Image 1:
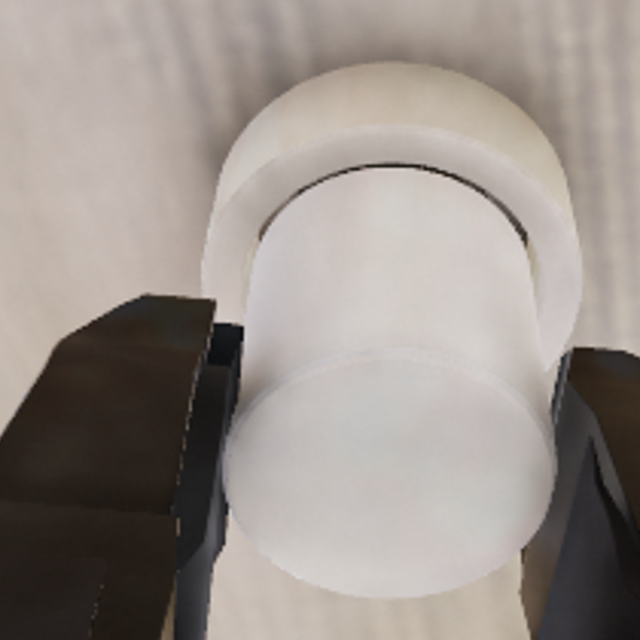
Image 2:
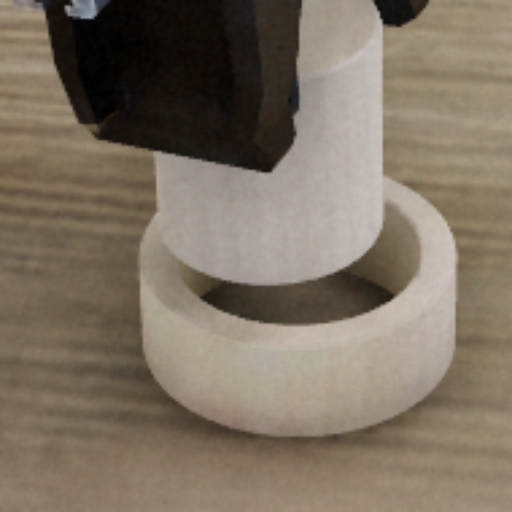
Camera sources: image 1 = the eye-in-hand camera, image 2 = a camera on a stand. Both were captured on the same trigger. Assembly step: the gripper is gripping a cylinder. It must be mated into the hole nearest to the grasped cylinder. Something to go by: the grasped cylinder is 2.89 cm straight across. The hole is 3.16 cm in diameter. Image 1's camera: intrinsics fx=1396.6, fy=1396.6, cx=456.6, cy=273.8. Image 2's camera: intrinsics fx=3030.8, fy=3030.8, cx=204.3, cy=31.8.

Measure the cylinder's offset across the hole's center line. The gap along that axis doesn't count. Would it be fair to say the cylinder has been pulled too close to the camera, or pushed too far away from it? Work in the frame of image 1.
pulled
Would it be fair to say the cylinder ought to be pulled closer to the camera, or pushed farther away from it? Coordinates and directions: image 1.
pushed
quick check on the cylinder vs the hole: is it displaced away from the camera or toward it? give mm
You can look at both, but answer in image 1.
toward the camera, 4 mm
